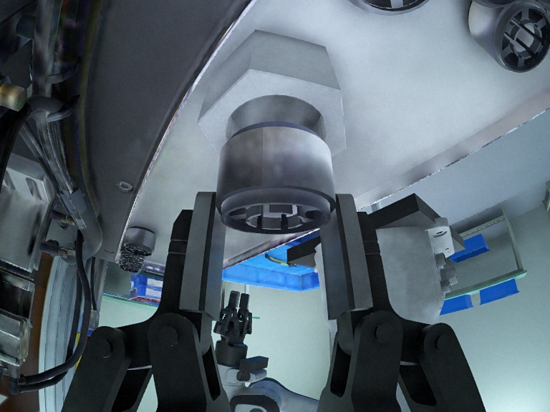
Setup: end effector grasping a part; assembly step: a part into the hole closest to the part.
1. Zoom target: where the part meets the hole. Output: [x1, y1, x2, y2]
[120, 20, 390, 290]
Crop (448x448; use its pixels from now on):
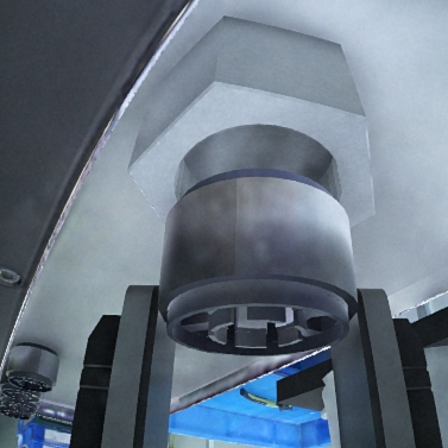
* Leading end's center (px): (257, 218)
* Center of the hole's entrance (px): (258, 191)
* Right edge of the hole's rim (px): (341, 192)
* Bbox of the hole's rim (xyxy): [174, 124, 342, 242]
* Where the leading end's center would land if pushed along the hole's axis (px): (257, 178)
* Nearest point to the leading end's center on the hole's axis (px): (258, 231)

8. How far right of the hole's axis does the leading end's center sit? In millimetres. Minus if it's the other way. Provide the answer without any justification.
-0.3

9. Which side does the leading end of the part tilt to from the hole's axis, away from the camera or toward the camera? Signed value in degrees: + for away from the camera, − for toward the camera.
-9

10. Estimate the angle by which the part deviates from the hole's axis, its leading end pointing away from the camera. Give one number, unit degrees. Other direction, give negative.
-9

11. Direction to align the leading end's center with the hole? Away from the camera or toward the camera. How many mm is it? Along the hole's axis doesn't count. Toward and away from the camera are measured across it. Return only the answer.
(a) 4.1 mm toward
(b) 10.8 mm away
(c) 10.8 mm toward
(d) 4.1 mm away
d
